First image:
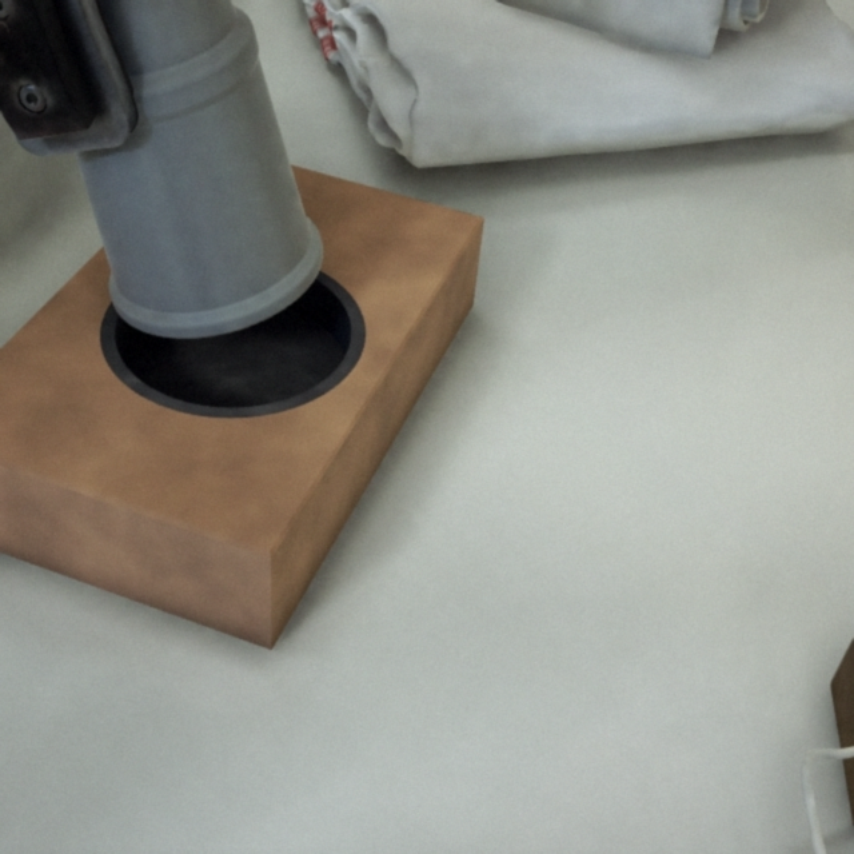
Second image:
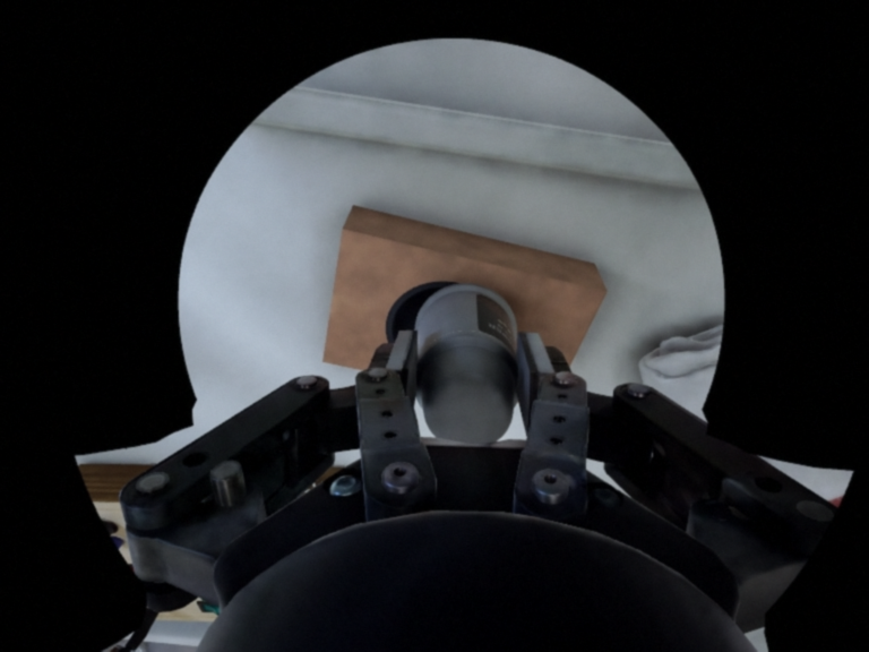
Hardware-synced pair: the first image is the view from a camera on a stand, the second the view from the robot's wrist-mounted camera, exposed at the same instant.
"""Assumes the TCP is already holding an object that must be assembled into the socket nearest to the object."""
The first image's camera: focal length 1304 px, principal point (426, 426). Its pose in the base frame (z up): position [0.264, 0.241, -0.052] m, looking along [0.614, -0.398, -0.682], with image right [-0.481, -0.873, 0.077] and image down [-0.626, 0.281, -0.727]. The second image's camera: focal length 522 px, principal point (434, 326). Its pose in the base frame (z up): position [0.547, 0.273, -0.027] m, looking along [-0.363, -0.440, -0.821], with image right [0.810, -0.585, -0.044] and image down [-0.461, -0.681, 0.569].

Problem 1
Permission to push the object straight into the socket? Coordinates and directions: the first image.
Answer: No. Swing the object's back end 13° right and 3° closer to the camera, pivoting on its leading end. Shift the object 2.9 mm right and 10.8 mm closer to the camera. Then guide it straight in.
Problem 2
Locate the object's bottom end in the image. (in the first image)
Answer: (218, 273)
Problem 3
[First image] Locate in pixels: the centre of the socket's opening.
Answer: (234, 328)
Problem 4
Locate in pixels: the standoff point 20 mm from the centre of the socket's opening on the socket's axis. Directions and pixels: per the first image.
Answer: (232, 249)
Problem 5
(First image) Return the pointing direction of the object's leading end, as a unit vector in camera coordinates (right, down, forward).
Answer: [0.15, 0.74, 0.66]
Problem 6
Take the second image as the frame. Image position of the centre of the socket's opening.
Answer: (444, 332)
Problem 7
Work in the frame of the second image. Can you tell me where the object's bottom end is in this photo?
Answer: (465, 330)
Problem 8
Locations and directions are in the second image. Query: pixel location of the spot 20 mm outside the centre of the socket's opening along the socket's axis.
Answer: (442, 359)
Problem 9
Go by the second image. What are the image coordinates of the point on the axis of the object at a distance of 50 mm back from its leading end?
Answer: (467, 383)
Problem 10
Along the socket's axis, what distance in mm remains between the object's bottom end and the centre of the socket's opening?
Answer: 6.1 mm
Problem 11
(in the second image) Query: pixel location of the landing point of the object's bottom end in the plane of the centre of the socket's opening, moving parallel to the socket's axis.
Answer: (465, 323)
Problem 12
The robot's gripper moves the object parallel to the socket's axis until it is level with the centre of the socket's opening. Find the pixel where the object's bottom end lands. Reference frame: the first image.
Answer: (219, 296)
